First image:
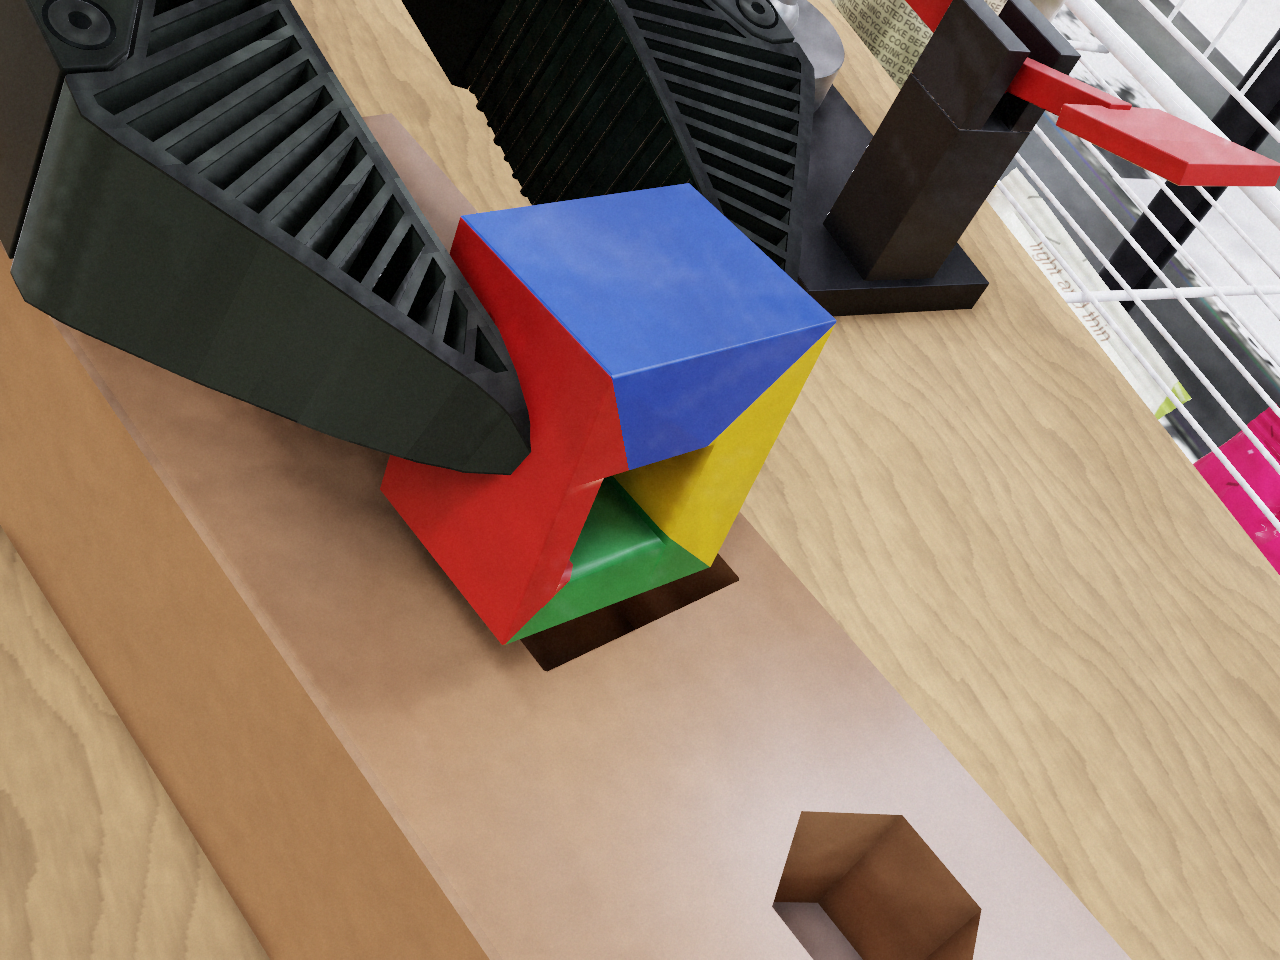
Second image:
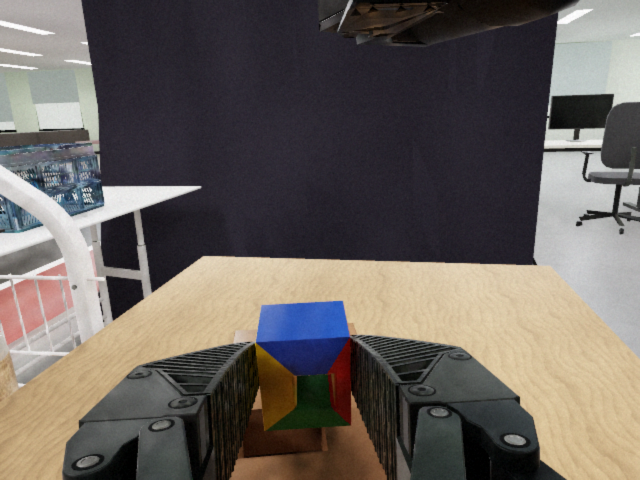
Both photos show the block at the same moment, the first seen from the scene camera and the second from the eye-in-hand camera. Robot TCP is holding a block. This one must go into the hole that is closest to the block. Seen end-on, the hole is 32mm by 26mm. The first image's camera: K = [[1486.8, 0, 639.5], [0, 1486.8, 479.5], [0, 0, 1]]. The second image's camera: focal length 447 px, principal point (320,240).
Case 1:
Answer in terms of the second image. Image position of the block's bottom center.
(307,404)
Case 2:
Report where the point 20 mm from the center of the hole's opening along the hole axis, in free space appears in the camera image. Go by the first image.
(643,429)
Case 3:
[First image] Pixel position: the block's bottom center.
(548,529)
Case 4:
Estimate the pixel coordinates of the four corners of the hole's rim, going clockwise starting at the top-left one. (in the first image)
(414,501), (614,432), (740,579), (545,672)
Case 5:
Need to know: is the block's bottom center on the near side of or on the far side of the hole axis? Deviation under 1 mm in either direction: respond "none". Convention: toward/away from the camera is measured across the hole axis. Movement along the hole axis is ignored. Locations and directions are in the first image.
Near side
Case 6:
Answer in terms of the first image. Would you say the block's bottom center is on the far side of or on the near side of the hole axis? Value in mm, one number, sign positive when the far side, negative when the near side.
-9.4
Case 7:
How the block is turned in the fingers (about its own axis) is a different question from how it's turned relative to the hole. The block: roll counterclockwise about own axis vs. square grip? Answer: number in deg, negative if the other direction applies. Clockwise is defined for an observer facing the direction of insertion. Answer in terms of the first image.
0
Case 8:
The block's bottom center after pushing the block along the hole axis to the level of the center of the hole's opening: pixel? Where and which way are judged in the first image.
(524,576)
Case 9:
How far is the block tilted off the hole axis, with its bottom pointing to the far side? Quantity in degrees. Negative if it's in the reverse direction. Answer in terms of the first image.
-4
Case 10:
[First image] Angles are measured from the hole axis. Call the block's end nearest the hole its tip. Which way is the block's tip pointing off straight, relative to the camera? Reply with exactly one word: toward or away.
toward
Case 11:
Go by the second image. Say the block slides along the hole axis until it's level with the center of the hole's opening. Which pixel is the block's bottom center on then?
(308,424)
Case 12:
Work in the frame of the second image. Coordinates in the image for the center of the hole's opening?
(281,429)
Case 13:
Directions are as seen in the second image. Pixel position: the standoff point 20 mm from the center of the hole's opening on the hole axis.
(278,381)
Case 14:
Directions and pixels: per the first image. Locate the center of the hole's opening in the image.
(582,542)
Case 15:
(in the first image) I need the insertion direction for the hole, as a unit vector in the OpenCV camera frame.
[-0.36, 0.65, 0.67]
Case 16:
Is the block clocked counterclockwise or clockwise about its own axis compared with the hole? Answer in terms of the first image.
Clockwise
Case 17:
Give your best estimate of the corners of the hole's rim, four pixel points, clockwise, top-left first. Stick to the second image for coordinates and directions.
(240,410), (320,404), (328,450), (233,459)
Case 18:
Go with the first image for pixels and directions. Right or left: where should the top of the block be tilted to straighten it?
right
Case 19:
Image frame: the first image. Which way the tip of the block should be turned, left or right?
It should be turned to the left.
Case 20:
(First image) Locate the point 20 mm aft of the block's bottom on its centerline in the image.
(603,394)
